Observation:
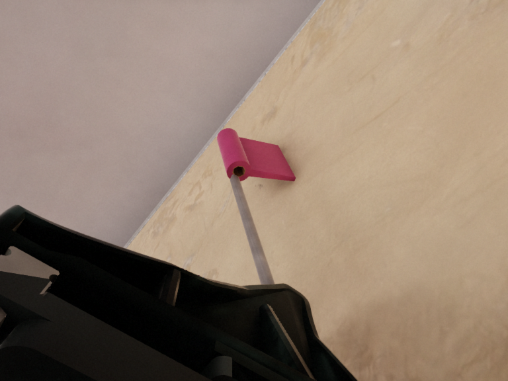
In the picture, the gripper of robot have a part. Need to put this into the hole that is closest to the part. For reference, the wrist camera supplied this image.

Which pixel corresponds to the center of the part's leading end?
[233, 175]

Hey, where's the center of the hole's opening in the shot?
[238, 171]

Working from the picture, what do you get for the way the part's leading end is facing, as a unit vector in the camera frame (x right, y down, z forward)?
[-0.19, -0.51, 0.84]

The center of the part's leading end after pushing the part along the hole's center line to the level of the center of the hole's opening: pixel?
[232, 172]

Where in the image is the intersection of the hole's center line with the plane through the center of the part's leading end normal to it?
[239, 173]

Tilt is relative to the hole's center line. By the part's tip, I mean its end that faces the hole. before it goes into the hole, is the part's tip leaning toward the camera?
no

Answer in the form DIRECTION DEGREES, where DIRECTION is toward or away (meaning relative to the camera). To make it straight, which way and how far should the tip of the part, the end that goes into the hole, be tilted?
toward 4
